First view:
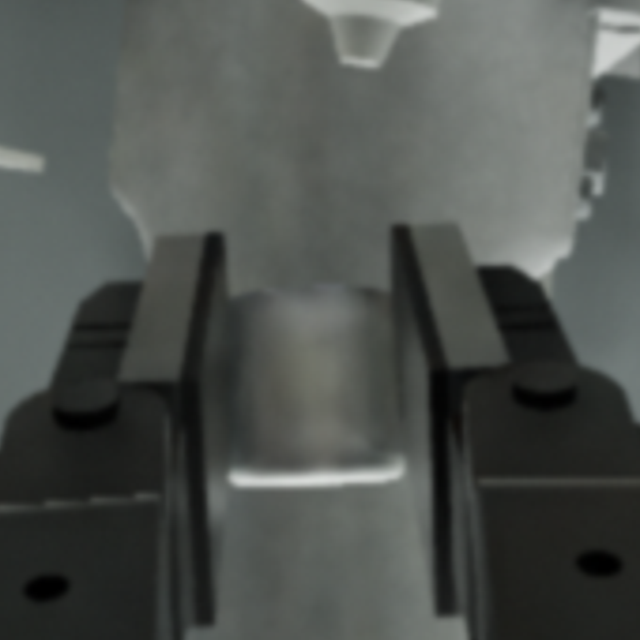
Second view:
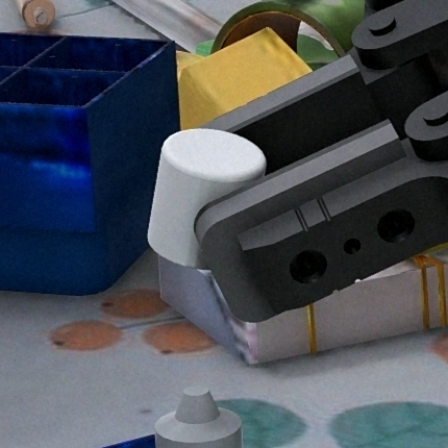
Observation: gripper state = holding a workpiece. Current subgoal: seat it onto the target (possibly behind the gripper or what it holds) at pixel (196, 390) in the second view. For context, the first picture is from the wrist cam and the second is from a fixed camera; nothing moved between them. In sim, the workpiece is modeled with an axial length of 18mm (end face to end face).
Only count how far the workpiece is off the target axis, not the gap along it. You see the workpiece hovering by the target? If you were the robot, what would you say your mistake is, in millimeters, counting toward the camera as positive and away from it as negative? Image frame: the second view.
-2.5 mm
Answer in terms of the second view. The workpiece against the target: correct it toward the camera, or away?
toward the camera
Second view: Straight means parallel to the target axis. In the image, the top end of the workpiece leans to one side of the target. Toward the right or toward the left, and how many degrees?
Toward the right, 12°
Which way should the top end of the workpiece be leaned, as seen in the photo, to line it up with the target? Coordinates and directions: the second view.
Left
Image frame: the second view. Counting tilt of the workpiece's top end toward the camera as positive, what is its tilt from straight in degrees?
8°
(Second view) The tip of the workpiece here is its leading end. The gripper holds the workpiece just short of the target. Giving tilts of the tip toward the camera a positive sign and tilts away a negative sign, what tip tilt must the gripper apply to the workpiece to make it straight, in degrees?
+8°
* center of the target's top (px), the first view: (360, 62)
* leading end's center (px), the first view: (308, 299)
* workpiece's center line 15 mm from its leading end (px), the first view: (315, 447)
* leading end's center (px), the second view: (198, 245)
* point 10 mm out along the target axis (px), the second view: (192, 337)
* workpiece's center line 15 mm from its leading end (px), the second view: (212, 168)
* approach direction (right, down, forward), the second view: [0.04, 0.94, 0.34]
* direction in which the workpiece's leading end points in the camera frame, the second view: [-0.17, 0.88, 0.45]
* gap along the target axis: 26.0 mm
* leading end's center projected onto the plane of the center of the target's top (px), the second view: (207, 383)
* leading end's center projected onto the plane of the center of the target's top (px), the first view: (341, 56)
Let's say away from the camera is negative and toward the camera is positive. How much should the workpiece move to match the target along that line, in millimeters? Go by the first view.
-2.4 mm
